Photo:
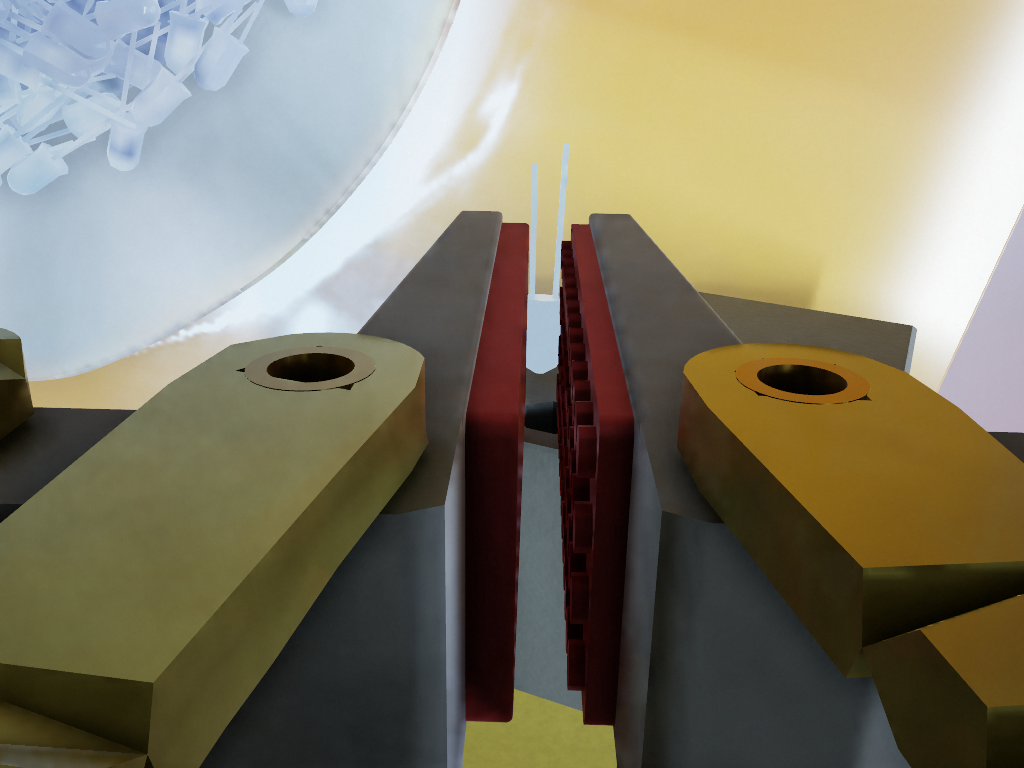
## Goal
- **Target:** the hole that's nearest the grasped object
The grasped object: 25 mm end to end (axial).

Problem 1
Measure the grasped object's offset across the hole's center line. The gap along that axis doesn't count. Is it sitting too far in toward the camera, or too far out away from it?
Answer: Too far in toward the camera
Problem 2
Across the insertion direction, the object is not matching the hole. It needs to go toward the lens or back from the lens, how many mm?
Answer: Back from the lens, 6.4 mm.
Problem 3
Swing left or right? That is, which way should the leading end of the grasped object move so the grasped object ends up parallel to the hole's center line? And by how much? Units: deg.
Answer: 0 deg
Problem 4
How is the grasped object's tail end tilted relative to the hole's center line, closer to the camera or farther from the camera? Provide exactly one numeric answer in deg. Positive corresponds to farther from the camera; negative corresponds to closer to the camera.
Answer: 11
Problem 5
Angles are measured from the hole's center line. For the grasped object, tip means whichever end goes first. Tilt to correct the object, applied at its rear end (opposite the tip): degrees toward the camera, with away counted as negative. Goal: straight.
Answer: 11°
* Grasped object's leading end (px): [539, 372]
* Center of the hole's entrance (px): [553, 417]
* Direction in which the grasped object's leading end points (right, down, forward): [-0.05, 0.97, 0.22]
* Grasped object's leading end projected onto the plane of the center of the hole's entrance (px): [536, 439]
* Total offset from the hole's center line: 6.7 mm
